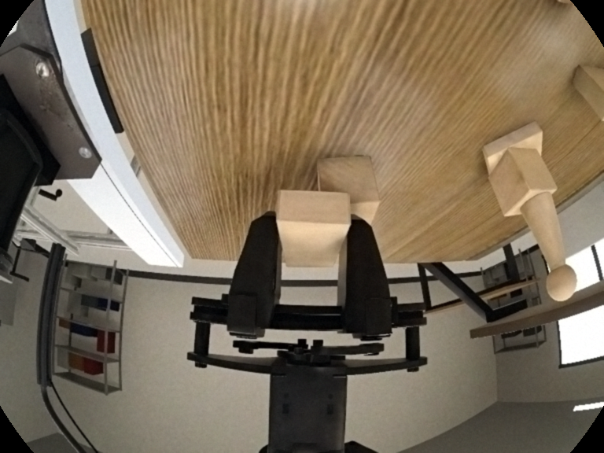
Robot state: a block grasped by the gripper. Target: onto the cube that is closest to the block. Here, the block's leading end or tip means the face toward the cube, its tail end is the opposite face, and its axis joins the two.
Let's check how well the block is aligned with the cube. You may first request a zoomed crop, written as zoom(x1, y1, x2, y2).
zoom(180, 90, 440, 350)
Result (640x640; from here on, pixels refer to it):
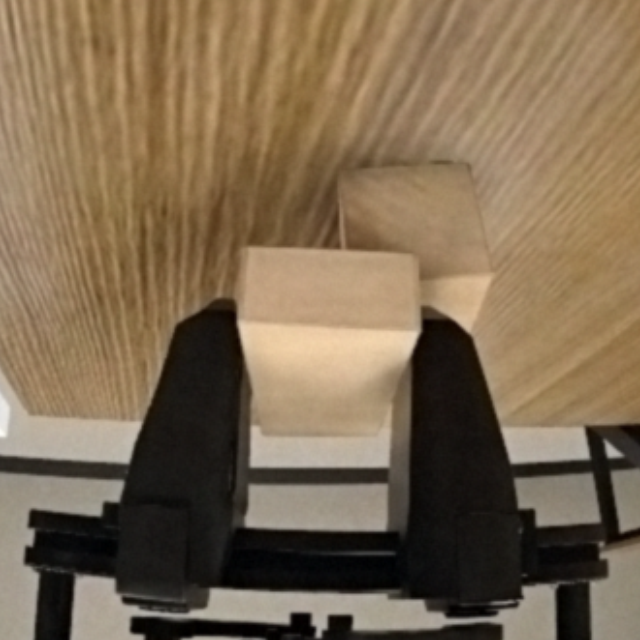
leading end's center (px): [323, 329]
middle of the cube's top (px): [416, 315]
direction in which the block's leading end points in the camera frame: [0.03, -0.90, 0.43]
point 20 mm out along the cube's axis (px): [428, 402]
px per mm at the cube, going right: 4.6
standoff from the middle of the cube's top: 4.0 mm
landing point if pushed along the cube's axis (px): [322, 312]
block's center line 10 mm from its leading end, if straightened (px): [327, 374]
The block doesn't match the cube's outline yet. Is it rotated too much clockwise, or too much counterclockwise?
It's rotated too much clockwise.
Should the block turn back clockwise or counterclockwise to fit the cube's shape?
counterclockwise
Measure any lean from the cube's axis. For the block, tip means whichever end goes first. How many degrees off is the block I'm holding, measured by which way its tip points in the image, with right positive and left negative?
4°
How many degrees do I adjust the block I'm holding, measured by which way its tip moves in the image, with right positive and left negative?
-4°
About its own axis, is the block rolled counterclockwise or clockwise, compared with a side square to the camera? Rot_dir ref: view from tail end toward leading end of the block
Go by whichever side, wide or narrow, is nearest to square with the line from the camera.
clockwise
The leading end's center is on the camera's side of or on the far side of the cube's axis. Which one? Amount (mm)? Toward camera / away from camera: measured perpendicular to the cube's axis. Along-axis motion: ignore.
5.8 mm to the camera's side
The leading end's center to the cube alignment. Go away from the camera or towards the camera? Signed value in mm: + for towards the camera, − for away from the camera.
-5.8
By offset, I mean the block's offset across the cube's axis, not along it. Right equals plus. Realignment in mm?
19.7 mm
